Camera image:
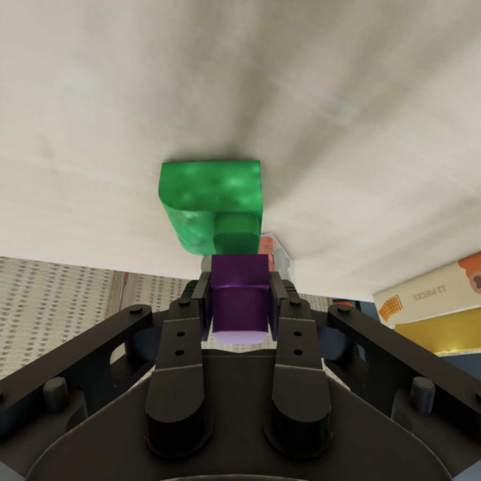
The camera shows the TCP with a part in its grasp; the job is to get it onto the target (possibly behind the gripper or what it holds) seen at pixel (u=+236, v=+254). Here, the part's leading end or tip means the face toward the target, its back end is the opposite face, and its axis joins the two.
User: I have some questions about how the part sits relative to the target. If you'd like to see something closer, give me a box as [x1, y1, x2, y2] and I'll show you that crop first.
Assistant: [140, 180, 330, 370]
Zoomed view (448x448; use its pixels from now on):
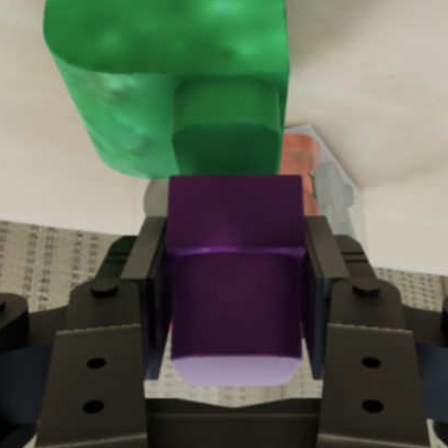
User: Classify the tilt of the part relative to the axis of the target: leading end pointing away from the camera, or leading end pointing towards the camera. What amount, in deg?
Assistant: 1° towards
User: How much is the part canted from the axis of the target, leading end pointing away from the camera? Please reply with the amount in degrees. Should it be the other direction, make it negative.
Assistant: -1
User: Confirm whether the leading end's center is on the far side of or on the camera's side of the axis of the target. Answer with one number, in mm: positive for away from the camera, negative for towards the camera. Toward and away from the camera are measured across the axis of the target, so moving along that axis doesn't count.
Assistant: +3.0
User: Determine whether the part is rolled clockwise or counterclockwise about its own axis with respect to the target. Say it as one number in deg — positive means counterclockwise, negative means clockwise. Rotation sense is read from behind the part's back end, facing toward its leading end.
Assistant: -1
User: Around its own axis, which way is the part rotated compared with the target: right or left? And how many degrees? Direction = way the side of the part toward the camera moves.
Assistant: 1° right
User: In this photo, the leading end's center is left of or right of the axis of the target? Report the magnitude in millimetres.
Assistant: 1.9 mm right
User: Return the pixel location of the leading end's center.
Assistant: [235, 221]
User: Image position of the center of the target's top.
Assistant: [228, 176]
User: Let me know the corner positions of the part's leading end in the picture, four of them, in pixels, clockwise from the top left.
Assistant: [168, 174], [302, 174], [284, 254], [187, 254]
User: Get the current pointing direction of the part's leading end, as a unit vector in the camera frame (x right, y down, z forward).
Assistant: [-0.01, -0.89, 0.45]
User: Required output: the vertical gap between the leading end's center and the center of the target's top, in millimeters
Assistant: 12.1
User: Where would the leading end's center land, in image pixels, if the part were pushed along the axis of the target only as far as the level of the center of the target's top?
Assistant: [235, 180]
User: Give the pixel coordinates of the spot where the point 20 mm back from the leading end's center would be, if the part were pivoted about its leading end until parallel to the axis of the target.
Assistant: [237, 294]
